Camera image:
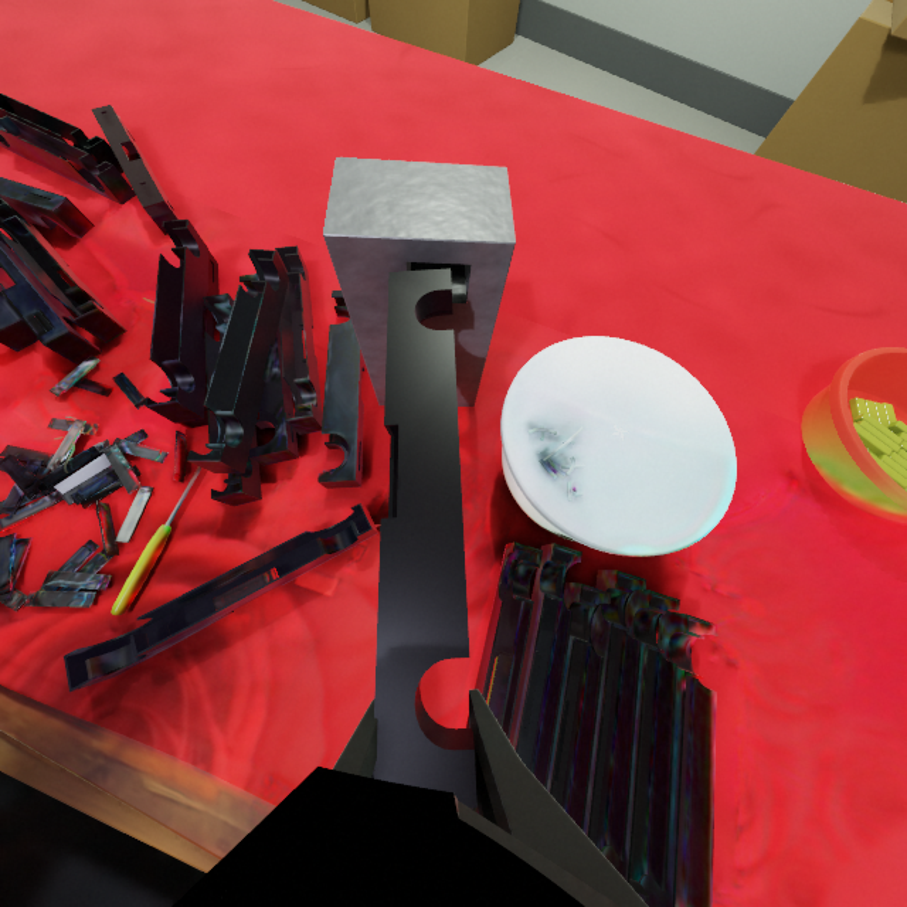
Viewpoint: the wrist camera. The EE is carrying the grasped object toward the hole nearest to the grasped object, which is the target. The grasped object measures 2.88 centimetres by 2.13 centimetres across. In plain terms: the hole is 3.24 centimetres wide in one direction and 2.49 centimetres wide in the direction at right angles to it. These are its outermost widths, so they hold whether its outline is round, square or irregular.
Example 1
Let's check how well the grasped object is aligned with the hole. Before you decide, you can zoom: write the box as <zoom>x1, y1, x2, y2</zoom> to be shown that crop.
<zoom>270, 140, 620, 490</zoom>
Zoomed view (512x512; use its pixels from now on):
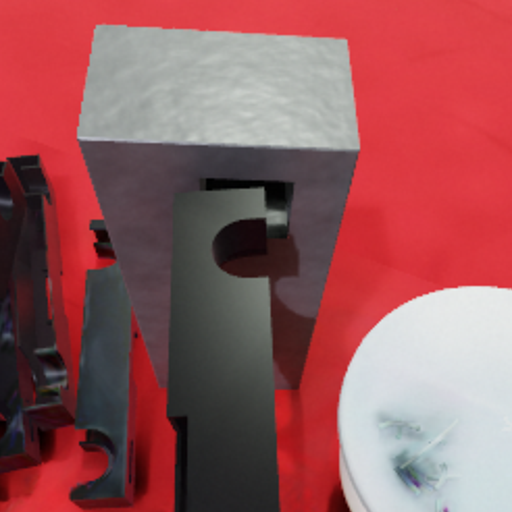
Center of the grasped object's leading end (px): (223, 217)
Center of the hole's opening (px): (246, 210)
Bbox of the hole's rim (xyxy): [198, 177, 294, 238]
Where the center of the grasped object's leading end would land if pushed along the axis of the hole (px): (223, 192)
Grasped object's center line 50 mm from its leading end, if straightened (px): (220, 342)
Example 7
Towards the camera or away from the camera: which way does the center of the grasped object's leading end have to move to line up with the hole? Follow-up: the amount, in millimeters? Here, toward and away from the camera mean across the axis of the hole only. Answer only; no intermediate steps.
Away, 7 mm
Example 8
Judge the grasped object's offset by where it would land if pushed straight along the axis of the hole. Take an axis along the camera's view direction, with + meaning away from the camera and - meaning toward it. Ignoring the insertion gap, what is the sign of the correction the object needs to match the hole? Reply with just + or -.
+
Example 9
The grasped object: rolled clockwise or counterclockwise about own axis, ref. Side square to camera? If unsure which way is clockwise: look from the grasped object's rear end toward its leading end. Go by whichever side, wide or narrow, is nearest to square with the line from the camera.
Counterclockwise
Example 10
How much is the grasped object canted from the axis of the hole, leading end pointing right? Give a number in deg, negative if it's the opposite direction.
-1
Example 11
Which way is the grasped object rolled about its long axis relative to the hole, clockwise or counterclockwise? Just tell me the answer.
Counterclockwise
